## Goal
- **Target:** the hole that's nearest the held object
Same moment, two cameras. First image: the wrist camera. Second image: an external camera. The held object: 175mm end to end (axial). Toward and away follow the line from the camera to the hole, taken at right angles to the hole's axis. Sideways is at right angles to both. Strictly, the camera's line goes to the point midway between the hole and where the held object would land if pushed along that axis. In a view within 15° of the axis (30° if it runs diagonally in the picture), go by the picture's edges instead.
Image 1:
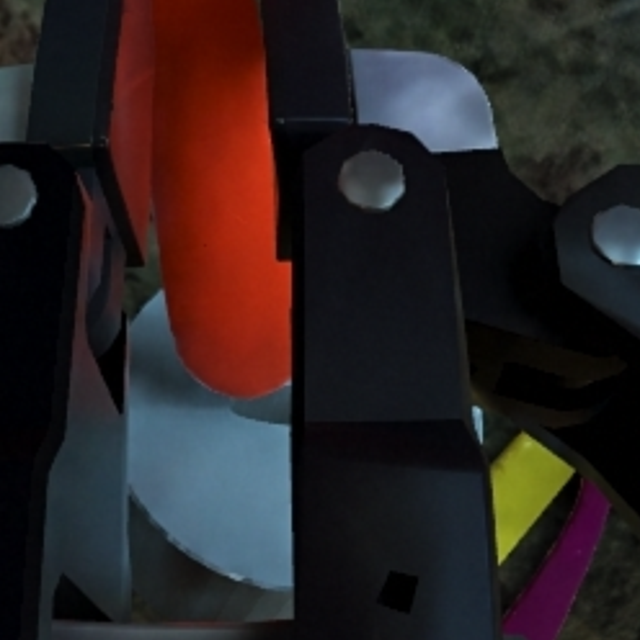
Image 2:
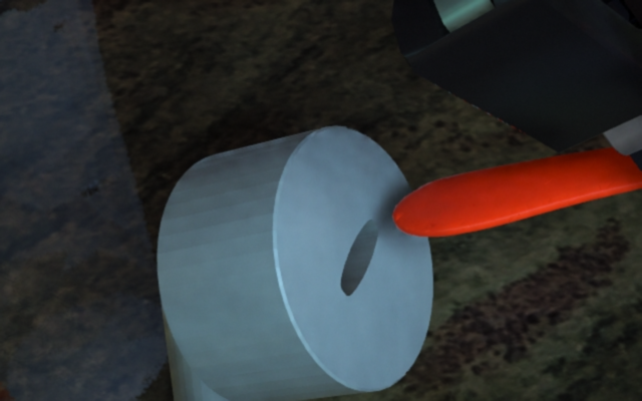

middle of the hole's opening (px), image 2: [359, 257]
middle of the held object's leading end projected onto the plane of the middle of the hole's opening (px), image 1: [241, 416]
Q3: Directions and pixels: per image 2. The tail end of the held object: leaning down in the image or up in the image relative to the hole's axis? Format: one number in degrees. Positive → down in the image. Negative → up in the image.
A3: 0
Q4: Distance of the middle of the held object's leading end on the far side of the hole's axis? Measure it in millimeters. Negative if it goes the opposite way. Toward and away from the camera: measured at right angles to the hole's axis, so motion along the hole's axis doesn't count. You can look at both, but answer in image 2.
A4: 6.1
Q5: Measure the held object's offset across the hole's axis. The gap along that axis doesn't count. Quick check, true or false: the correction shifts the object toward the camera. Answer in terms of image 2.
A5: True
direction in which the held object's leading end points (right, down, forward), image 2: [-0.93, 0.19, 0.32]
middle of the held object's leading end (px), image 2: [392, 216]
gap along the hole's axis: 7.2 mm
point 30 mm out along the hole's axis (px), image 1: [346, 306]
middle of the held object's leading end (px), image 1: [248, 395]
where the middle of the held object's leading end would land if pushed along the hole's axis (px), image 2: [367, 221]
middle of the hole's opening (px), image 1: [300, 405]
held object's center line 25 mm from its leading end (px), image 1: [234, 281]
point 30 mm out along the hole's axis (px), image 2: [467, 237]
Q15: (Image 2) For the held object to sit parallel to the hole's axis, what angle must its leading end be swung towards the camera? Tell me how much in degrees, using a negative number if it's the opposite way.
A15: -18
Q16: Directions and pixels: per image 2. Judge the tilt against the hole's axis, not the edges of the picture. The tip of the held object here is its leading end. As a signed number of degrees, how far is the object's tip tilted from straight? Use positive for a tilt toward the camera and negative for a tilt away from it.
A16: +18°
